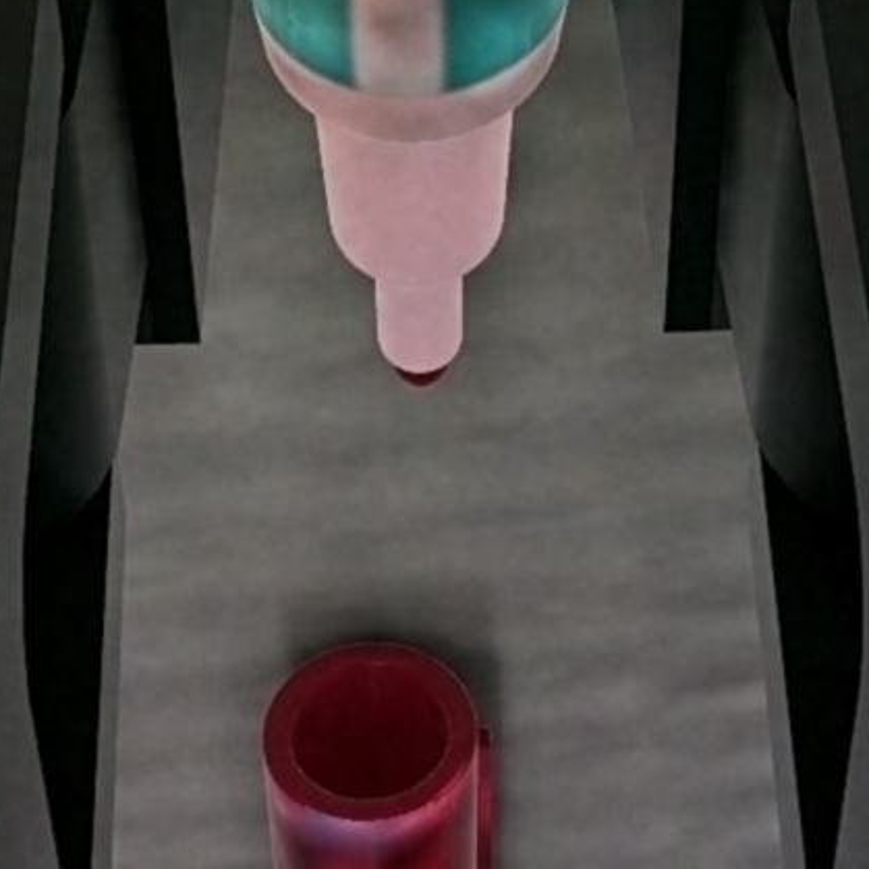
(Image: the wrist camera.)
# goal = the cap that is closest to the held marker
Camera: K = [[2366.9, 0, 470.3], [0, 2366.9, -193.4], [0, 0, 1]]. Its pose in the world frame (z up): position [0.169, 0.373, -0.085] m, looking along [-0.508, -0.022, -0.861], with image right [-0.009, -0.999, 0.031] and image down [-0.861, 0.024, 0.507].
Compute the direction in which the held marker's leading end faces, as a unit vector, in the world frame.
[-0.95, 0.00, -0.30]
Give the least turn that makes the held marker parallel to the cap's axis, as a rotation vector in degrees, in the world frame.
[0, 17, 0]
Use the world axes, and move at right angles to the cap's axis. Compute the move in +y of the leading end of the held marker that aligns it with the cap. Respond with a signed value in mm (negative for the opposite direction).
4
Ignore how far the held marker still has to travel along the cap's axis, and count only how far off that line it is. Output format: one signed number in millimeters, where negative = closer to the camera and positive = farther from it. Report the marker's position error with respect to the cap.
-3
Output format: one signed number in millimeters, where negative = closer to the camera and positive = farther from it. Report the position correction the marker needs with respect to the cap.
3
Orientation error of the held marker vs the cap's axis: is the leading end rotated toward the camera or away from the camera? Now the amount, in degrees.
Away, 17°
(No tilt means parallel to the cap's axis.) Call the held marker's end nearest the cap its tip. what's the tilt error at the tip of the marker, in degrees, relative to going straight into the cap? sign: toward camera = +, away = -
-17°
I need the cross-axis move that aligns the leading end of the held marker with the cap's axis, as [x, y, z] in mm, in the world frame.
[0.0, 4.4, -2.5]
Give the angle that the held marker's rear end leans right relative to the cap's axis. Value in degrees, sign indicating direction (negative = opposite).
0
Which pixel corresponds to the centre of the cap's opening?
(369, 726)
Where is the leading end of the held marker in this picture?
(421, 373)
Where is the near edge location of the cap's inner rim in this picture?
(371, 796)
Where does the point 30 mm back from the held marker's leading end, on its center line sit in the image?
(413, 99)
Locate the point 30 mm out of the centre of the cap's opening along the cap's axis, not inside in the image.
(355, 423)
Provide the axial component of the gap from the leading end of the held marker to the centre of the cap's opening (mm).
37 mm
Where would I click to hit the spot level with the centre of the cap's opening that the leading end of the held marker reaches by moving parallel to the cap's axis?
(431, 754)
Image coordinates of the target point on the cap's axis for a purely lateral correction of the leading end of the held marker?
(351, 347)
